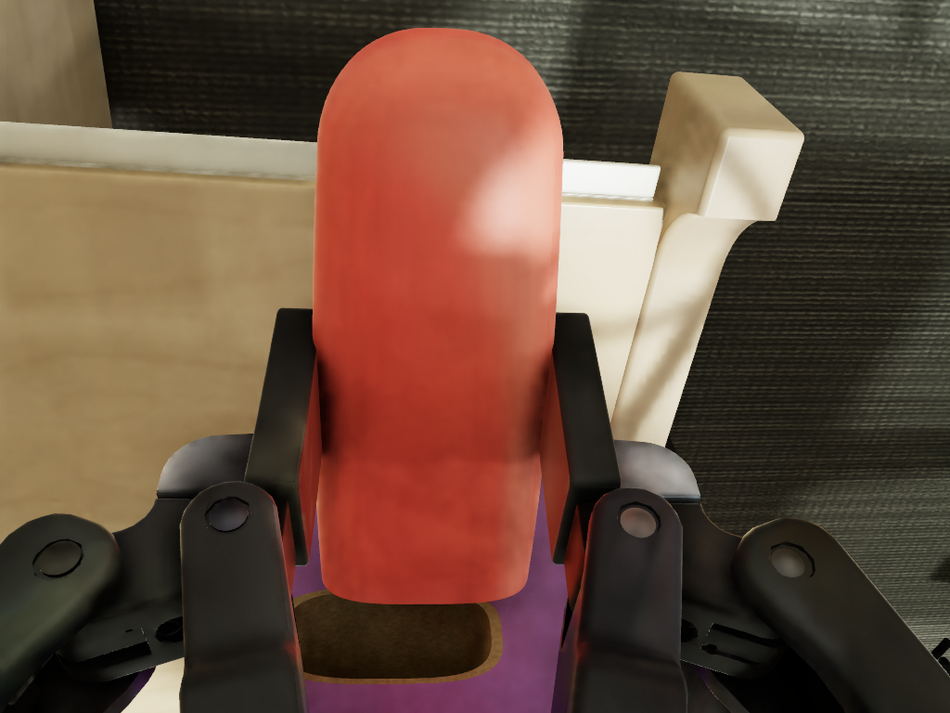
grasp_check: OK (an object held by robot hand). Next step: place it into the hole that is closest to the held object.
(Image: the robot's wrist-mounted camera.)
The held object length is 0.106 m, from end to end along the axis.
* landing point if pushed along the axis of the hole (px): (422, 613)
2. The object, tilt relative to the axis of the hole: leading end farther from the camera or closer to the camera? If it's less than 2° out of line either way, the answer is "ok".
ok
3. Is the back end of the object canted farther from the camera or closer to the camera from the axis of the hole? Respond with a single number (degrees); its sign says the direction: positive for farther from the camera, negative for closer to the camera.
-0.8
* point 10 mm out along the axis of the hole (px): (389, 603)
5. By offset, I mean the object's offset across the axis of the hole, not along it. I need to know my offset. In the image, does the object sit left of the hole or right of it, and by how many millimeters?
Right of it, 6.9 mm
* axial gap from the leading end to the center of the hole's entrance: 15.8 mm
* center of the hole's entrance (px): (388, 633)
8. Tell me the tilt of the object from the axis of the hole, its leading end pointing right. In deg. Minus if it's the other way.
1.3
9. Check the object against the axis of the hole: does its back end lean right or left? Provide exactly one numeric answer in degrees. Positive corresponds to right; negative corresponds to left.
-1.3
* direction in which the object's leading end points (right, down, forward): [-0.06, 0.80, 0.60]
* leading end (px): (425, 565)
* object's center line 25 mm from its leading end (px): (428, 479)
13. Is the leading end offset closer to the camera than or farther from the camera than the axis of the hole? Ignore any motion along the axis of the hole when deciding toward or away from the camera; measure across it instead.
farther
